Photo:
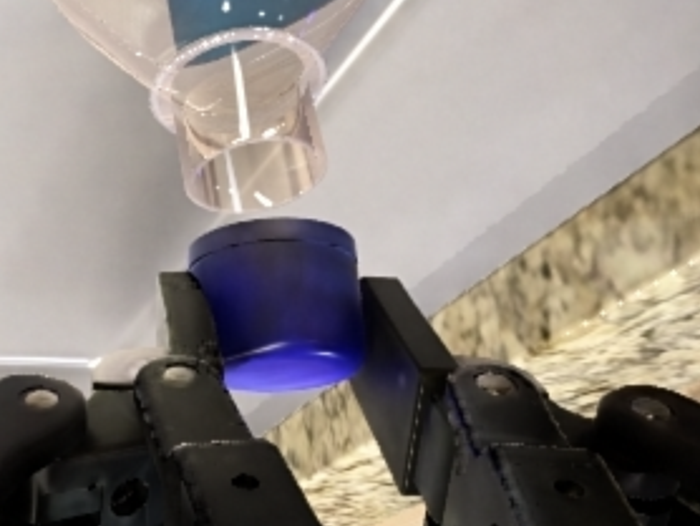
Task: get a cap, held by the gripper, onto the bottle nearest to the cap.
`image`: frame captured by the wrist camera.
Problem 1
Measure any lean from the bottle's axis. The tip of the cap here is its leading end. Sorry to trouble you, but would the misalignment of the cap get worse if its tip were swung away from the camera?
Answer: No
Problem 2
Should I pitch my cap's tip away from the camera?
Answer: Yes.
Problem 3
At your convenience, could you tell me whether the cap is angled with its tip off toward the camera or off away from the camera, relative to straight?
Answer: Toward
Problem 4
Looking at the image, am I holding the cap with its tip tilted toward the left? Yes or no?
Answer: No
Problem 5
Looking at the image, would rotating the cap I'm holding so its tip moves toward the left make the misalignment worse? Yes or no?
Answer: No
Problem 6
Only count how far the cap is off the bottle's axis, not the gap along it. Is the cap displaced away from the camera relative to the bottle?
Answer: Yes
